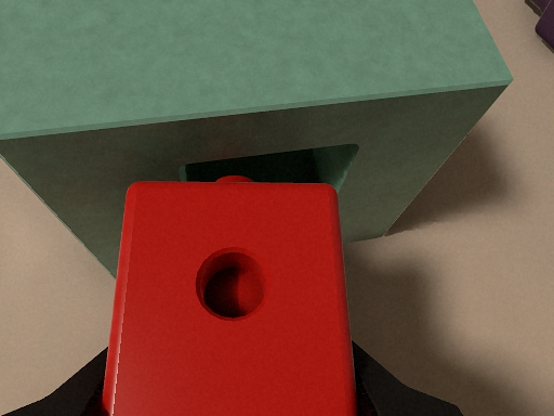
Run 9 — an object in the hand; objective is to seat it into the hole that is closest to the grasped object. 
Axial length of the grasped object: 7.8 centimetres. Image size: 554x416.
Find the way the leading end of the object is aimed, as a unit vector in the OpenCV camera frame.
[-0.03, -0.92, 0.40]

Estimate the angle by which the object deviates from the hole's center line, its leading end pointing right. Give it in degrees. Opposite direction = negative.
9

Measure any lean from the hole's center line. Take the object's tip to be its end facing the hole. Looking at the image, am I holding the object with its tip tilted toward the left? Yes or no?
No

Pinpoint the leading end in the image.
(235, 181)

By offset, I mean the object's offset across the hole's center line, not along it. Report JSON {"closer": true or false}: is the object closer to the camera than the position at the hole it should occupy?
{"closer": true}

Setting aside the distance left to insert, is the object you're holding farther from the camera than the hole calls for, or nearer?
Nearer

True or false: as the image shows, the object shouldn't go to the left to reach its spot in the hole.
True

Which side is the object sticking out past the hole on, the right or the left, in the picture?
left

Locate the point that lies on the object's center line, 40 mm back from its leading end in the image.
(233, 389)

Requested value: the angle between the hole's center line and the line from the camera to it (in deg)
65 deg

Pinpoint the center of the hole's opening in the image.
(266, 195)

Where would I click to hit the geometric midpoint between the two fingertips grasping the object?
(234, 325)

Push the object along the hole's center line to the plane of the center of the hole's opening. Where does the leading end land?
(234, 176)
